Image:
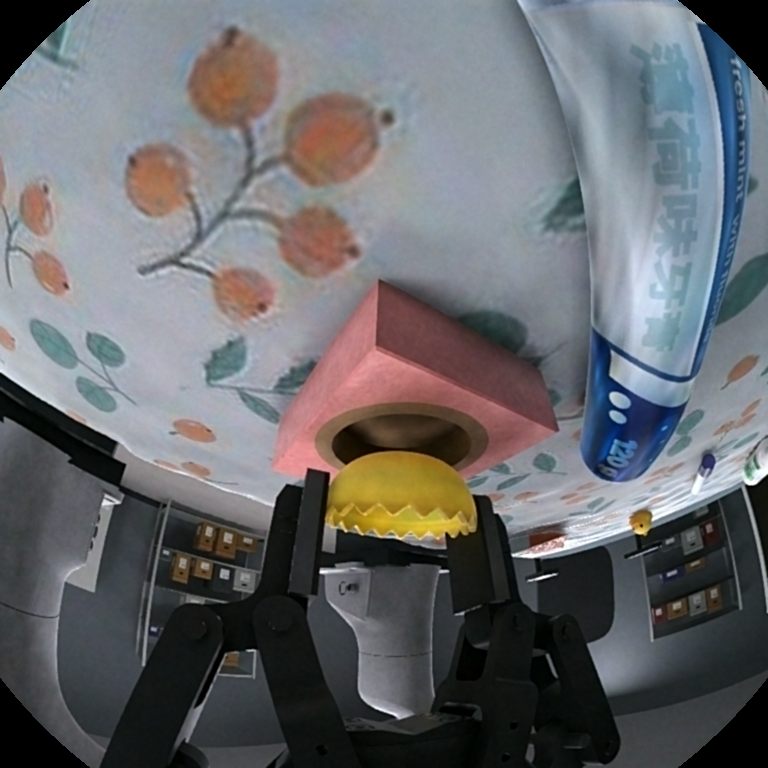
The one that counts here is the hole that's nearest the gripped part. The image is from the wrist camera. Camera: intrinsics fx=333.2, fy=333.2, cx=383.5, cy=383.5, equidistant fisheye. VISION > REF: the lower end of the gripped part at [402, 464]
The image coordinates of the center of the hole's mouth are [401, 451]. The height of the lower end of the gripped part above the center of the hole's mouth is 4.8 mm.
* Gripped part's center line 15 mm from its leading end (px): [399, 509]
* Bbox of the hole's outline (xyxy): [331, 413, 471, 477]
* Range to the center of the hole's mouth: 11.1 cm
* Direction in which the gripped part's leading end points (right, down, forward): [0.08, -0.83, 0.55]
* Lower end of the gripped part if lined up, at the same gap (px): [401, 464]
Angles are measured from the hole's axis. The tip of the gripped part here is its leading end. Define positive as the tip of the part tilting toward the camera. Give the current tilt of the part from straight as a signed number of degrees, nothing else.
4
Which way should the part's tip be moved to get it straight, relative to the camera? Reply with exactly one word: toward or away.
away
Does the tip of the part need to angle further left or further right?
Further left
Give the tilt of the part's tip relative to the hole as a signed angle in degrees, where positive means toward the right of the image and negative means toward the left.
+4°
